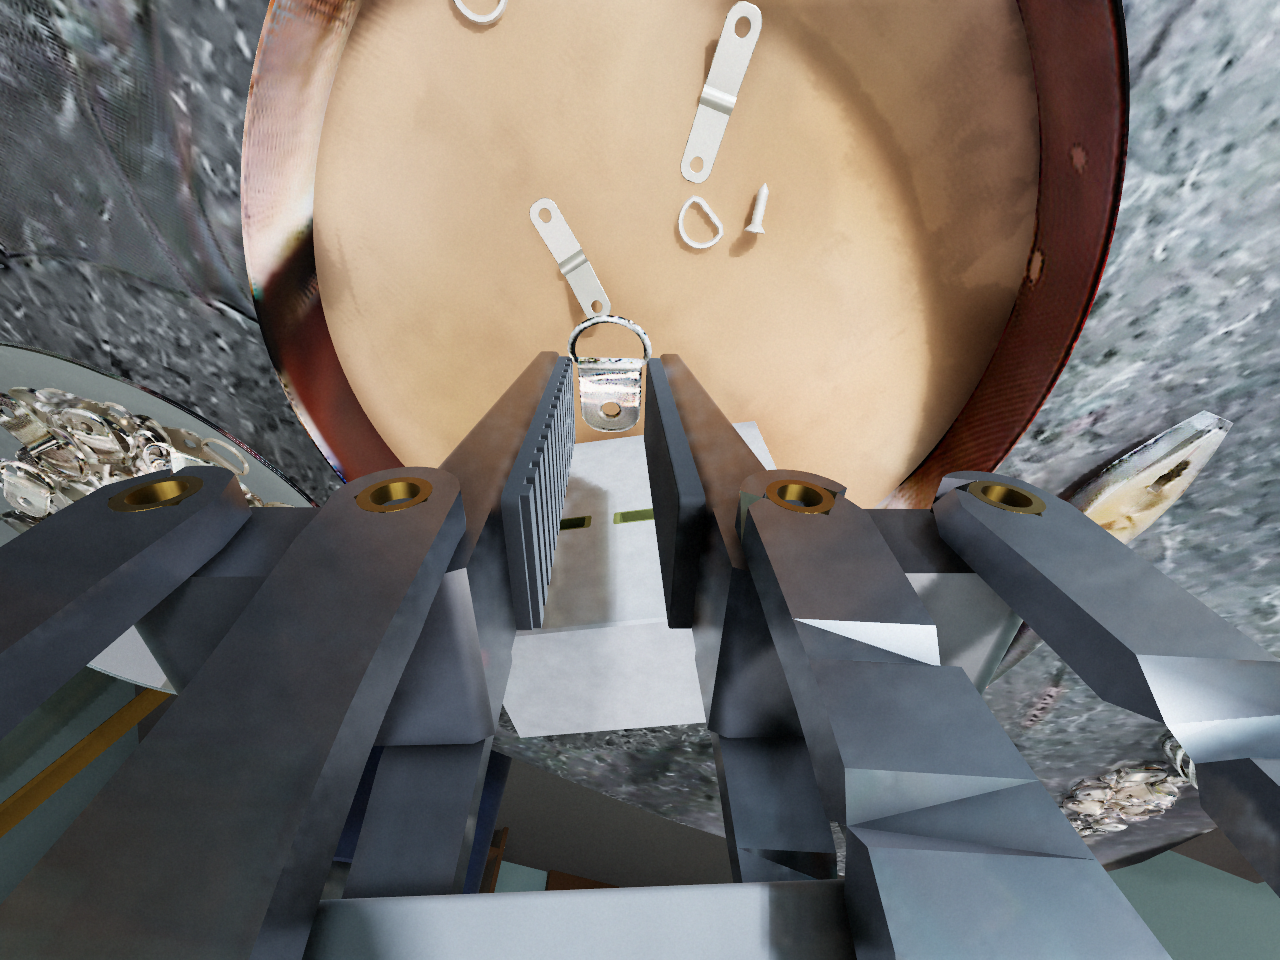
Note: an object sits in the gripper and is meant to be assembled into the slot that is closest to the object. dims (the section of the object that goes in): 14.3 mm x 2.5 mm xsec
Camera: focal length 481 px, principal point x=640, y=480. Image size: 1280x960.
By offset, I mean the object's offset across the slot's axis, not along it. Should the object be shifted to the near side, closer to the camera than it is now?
Yes
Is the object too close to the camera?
No.
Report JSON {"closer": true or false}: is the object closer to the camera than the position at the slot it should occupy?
{"closer": false}
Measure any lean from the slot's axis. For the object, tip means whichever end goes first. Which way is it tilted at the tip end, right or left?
left
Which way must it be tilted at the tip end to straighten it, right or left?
right
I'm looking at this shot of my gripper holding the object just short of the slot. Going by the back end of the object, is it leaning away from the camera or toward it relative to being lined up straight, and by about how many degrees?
Toward the camera, 13°
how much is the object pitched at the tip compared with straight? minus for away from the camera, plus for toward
-13°
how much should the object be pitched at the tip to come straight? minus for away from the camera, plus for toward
+13°
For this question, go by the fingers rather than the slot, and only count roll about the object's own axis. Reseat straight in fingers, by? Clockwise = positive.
-3°
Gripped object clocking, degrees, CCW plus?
-3°
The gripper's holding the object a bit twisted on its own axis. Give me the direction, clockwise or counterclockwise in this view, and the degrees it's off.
Clockwise, 3°
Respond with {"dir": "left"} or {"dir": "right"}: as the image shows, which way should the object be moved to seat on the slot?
{"dir": "right"}
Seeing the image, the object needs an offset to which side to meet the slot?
The right
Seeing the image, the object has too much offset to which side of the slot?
The left
